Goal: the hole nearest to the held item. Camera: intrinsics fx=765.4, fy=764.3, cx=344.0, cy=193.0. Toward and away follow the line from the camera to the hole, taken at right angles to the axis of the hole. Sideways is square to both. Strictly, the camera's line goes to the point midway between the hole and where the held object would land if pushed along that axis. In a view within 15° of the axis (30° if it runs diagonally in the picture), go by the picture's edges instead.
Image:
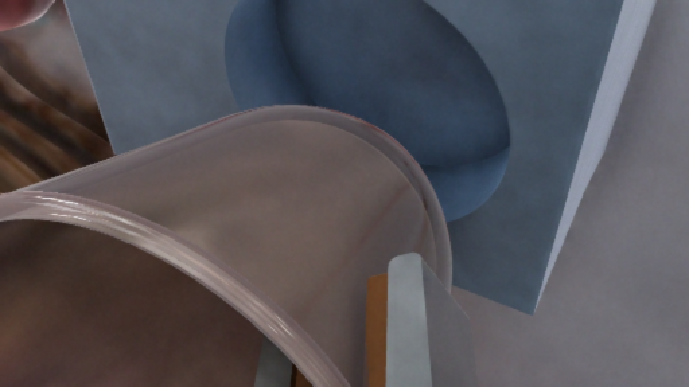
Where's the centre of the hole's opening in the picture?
[357, 110]
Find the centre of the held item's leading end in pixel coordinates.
[341, 205]
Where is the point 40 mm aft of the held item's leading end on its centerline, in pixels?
[228, 338]
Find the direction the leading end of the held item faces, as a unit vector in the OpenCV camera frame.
[0.41, -0.48, 0.77]
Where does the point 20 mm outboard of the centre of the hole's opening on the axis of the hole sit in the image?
[302, 184]
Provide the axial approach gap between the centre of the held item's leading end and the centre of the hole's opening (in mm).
7.2 mm
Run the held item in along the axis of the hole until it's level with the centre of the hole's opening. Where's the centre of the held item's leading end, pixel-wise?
[358, 180]
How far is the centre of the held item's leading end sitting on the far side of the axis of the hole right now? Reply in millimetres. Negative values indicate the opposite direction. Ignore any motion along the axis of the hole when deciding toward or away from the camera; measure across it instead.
+16.0
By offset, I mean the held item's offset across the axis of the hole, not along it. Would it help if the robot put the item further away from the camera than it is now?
No
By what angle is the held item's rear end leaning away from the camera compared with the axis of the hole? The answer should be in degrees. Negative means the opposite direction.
-14
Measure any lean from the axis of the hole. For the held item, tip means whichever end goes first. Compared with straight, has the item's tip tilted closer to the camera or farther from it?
Farther from the camera.
